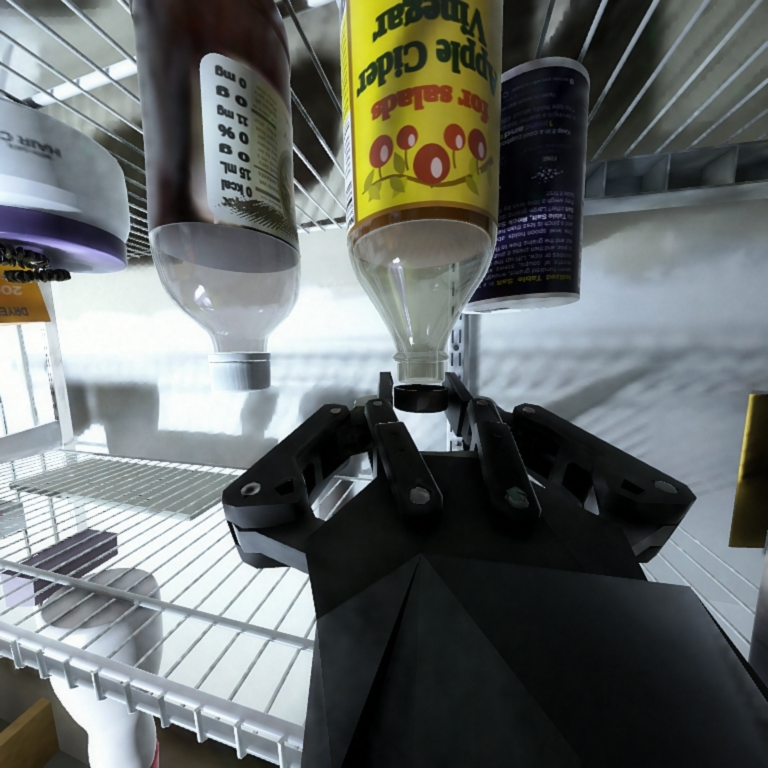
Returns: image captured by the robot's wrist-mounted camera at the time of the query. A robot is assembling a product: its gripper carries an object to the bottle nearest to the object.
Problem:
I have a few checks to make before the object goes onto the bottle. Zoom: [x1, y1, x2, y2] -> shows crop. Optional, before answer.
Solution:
[370, 350, 470, 450]
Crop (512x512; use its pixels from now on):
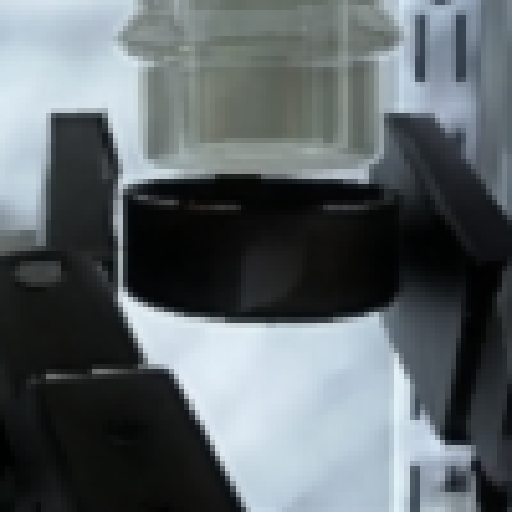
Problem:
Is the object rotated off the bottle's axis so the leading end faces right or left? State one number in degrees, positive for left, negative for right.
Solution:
-1
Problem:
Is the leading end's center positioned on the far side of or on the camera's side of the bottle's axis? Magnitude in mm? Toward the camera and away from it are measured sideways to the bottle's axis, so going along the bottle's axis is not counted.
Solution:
Hard to tell from this view: somewhere between 4 mm to the far side and 23 mm to the far side. A closer look or another angle would help.
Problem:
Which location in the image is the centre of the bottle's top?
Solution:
[257, 162]
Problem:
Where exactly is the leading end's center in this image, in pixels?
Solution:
[260, 190]
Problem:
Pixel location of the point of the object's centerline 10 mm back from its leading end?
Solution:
[259, 281]
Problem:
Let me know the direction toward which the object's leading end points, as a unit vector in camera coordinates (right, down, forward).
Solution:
[0.00, -0.99, -0.12]
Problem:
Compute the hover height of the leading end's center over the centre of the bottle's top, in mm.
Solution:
4 mm
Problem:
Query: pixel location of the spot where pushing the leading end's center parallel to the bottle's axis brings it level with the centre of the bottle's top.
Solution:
[260, 152]
